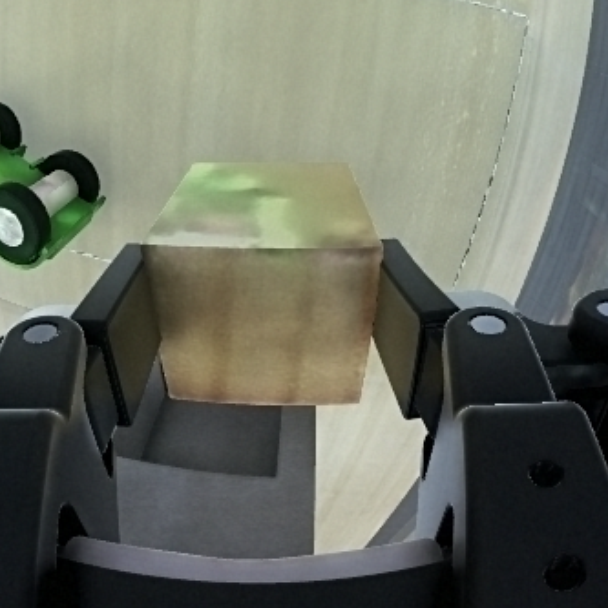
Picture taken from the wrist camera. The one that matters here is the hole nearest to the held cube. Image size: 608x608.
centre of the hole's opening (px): [204, 402]
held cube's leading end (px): [268, 339]
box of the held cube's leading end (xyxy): [168, 288, 360, 405]
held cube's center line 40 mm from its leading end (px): [266, 218]
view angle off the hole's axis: 41°
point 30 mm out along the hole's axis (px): [195, 333]
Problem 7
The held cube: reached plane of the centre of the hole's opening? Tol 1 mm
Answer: no
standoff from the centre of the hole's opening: 24 mm
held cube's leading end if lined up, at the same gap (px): [197, 350]
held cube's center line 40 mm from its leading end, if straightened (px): [267, 217]
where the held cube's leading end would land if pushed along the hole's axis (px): [269, 392]
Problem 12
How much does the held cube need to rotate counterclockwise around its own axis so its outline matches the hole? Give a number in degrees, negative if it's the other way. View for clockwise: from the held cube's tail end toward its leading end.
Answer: -2
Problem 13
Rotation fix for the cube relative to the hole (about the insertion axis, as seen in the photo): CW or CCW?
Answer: CW
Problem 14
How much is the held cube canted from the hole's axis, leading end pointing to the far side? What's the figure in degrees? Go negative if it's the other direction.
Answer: 1
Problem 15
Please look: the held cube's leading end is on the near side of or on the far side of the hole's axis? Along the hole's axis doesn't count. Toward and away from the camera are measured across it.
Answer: far side
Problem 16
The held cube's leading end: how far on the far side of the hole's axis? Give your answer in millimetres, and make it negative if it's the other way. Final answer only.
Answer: 3
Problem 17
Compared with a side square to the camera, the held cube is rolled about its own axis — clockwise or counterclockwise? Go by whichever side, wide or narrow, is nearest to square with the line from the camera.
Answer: clockwise
